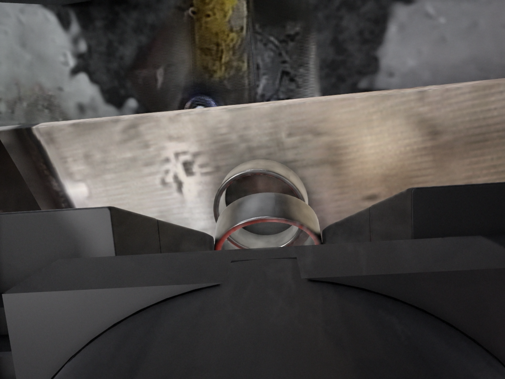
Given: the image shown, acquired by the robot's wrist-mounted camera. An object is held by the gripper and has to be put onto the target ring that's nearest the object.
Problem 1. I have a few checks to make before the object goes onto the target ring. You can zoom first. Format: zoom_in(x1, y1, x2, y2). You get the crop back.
zoom_in(170, 120, 360, 310)
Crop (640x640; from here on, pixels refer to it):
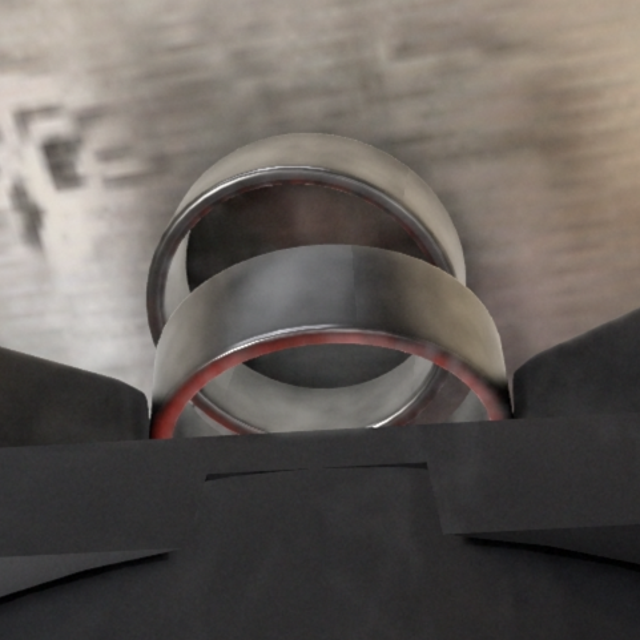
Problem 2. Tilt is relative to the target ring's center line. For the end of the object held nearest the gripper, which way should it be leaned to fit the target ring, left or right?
left
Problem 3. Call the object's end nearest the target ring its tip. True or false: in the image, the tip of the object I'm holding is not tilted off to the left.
False
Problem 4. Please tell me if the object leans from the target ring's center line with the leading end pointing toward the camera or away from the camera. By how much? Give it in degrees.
toward, 17°
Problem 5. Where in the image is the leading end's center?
(328, 367)
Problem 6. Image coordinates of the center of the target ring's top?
(301, 316)
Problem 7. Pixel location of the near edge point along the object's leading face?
(376, 244)
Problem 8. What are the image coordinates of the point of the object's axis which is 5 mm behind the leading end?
(329, 402)
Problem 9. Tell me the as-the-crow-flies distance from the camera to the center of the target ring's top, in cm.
15.8 cm
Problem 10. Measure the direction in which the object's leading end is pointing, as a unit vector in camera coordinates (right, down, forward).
[-0.01, -0.68, 0.73]
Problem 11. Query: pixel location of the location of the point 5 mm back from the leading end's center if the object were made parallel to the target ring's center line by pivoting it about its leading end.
(322, 389)
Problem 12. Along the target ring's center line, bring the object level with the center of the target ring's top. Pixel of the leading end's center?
(339, 320)
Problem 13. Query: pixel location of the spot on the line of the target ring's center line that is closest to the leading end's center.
(287, 363)
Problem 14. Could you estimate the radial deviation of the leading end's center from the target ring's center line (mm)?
5 mm
